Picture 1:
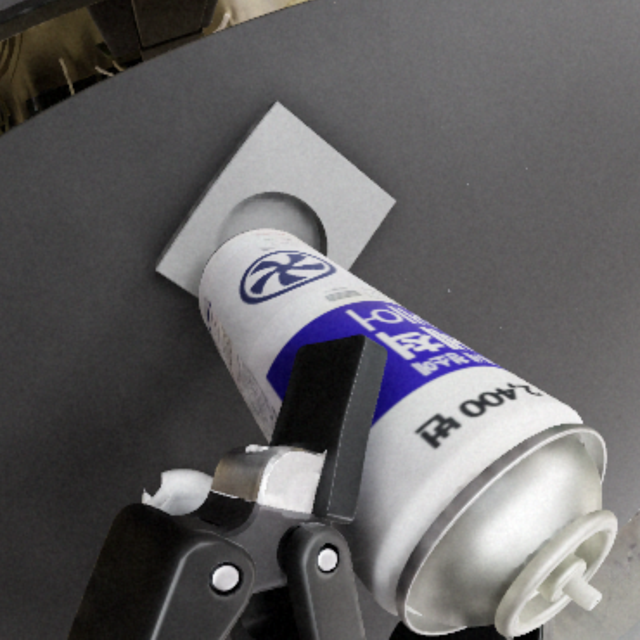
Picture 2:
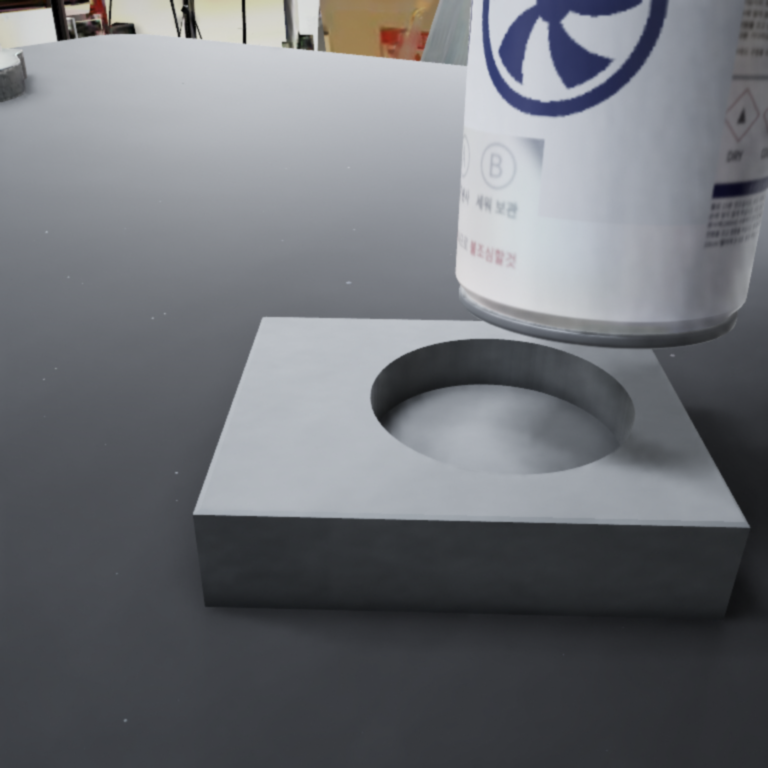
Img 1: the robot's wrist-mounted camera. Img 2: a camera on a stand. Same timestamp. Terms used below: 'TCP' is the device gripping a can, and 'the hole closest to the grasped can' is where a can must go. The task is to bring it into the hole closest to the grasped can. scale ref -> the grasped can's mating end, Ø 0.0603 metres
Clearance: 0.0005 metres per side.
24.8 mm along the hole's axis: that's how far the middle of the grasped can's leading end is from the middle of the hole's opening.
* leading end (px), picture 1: (259, 289)
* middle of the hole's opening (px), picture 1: (272, 250)
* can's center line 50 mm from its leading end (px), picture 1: (297, 331)
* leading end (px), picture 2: (592, 305)
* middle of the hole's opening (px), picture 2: (500, 397)
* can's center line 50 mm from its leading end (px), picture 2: (622, 59)
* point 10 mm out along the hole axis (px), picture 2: (504, 359)
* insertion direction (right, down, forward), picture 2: [-0.01, 0.87, 0.50]
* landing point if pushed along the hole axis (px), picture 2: (578, 403)
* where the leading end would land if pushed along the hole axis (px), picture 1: (250, 277)
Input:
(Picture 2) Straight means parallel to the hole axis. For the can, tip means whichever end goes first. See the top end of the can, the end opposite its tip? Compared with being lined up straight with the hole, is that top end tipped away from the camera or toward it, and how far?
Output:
Away from the camera, 8 degrees.
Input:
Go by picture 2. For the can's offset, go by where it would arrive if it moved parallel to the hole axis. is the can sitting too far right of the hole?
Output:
yes
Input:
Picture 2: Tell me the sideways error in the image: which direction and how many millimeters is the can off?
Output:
Right, 17.9 mm
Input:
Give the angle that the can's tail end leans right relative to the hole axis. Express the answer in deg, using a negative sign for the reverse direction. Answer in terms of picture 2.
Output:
-1
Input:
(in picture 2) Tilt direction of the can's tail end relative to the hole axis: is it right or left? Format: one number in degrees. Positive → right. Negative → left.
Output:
-1
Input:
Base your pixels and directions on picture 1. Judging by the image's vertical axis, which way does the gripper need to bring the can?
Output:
Up
